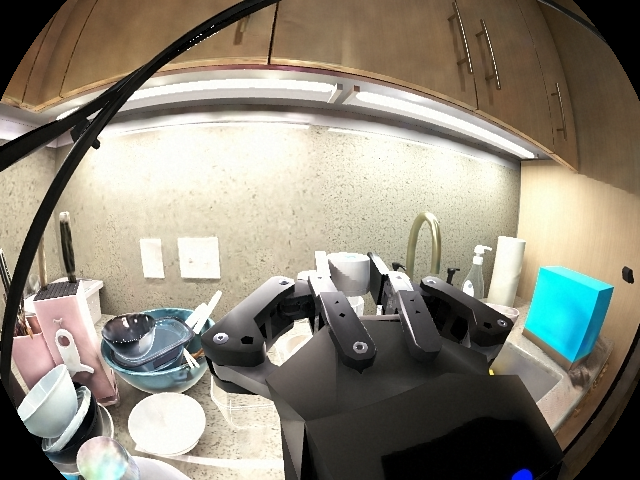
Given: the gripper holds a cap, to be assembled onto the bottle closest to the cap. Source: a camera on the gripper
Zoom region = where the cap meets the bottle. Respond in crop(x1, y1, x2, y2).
crop(300, 230, 400, 330)
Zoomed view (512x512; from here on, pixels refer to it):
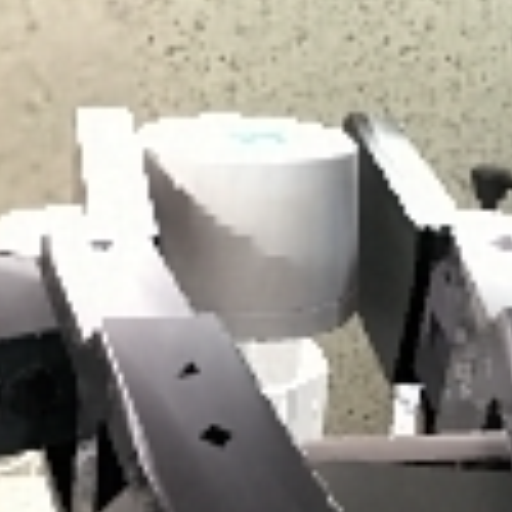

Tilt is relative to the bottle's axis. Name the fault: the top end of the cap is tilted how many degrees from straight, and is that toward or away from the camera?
2 degrees away from the camera
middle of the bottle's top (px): (232, 354)
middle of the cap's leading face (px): (236, 302)
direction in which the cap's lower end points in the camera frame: [-0.03, 0.99, 0.12]
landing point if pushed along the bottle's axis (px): (232, 360)
